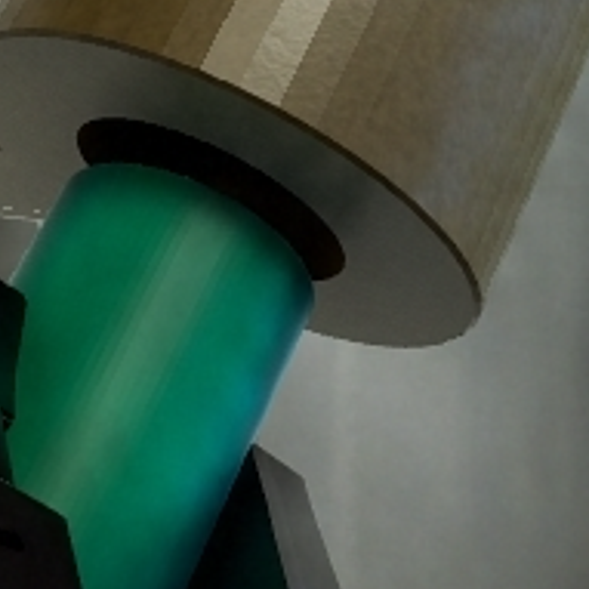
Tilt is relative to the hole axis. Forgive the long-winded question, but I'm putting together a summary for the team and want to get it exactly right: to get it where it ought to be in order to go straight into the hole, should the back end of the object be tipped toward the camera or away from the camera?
Away
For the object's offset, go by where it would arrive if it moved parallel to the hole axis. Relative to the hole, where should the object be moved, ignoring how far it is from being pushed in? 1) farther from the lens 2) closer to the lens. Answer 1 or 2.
1
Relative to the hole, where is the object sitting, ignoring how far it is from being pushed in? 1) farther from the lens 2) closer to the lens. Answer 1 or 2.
2
